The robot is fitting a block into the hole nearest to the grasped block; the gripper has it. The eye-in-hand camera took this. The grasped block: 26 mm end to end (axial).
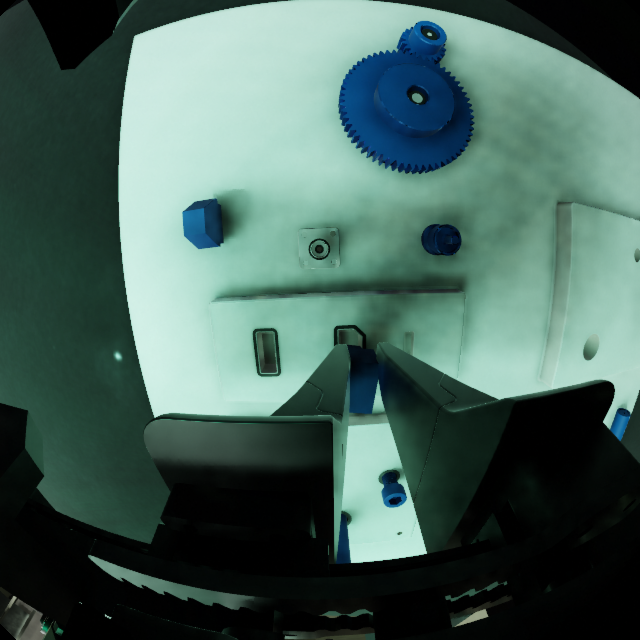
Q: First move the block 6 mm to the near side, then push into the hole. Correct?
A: Yes. It's already straight, so go ahead.
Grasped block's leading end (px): (353, 362)
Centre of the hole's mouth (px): (350, 349)
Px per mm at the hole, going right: 2.3
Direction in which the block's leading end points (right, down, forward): [0.00, -0.23, 0.97]
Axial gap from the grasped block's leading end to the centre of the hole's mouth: 1 mm
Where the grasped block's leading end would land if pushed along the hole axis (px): (353, 362)
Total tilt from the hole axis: 2°
